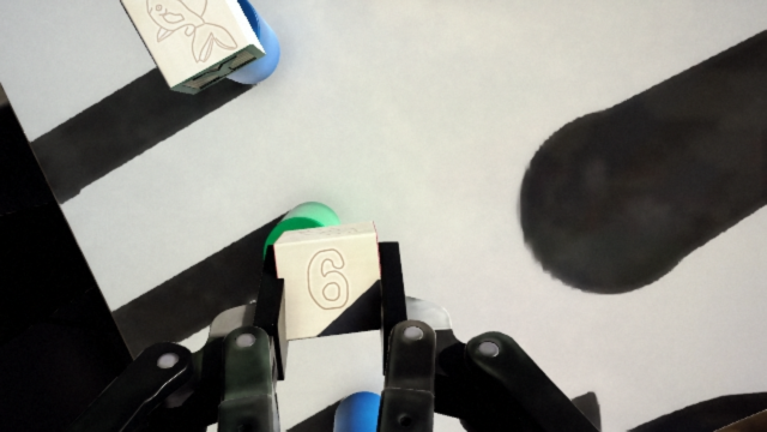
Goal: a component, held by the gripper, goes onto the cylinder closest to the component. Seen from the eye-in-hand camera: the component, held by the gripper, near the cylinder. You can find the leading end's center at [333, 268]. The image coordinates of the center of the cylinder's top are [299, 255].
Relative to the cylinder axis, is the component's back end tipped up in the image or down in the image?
Up

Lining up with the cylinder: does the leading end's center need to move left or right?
Left

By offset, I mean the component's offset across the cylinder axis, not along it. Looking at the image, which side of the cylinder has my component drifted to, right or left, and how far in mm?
Right, 14 mm

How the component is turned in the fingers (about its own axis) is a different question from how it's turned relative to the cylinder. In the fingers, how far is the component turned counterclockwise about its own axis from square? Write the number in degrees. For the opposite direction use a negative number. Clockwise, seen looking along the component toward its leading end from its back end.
5

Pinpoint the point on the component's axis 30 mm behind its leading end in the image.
[330, 288]

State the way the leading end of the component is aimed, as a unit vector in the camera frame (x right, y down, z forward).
[-0.05, -0.11, 0.99]

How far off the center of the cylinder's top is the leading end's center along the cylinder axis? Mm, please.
Hard to tell when looking along the axis: about 2 to 27 mm. A side view would settle it.

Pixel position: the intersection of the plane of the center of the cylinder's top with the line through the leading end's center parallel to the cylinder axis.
[336, 255]

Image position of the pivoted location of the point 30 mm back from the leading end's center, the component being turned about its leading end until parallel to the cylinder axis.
[329, 291]
